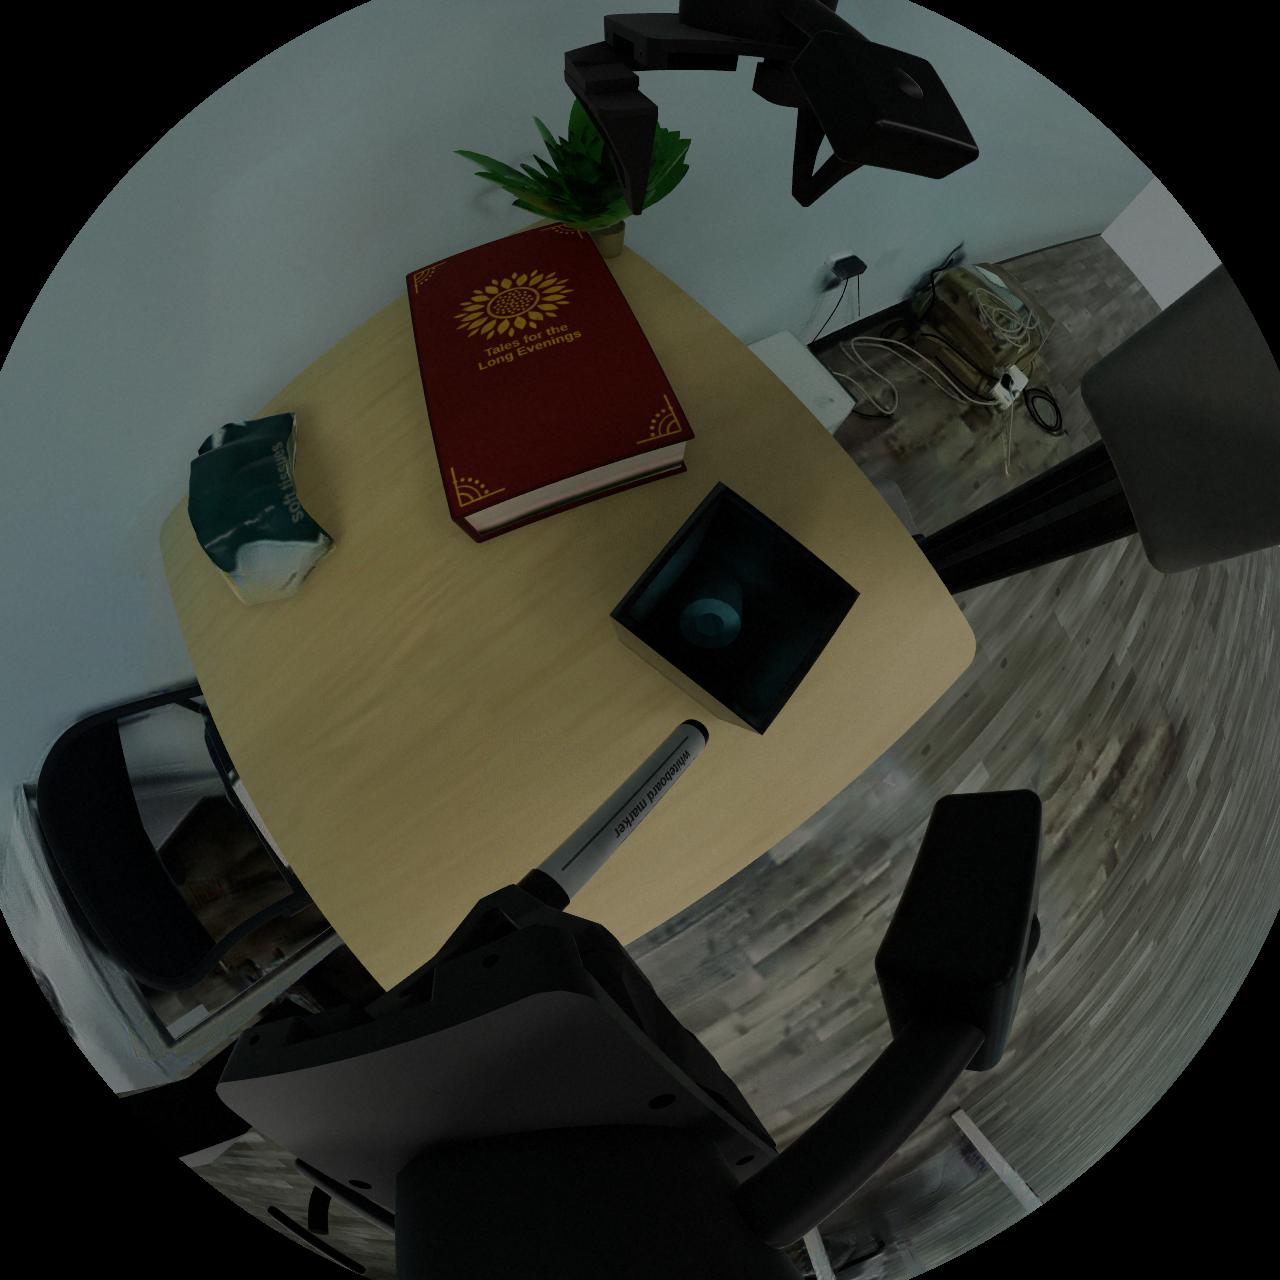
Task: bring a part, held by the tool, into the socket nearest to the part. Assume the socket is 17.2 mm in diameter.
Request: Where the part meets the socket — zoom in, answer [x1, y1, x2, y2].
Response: [510, 510, 820, 820]
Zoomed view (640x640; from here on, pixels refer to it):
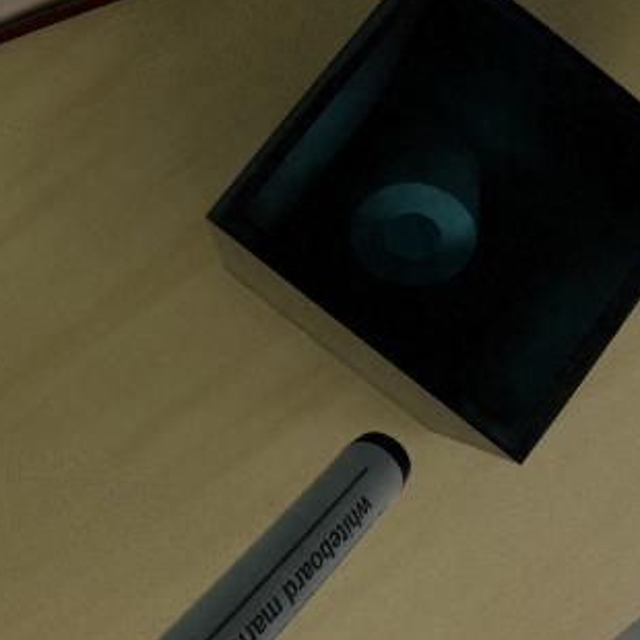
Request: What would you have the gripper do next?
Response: Tilt the part's tail end 22 degrees right and 8 degrees to the far side, pivoting on its leading end. Move the part 1.2 mm left and 2.7 mm to the far side. Then slide it straight in.
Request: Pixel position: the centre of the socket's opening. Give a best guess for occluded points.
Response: (413, 236)
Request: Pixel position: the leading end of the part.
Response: (384, 456)
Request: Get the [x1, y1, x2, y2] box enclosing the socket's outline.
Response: [384, 212, 441, 259]
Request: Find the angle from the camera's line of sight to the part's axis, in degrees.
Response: 45 degrees
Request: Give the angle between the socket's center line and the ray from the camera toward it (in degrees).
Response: 36 degrees
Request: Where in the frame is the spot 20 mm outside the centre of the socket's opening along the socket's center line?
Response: (407, 277)
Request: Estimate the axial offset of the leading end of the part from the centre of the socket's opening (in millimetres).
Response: 90.7 mm
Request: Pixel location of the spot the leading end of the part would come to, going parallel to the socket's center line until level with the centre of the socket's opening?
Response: (418, 230)
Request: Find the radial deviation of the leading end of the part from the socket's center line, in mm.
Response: 3.0 mm
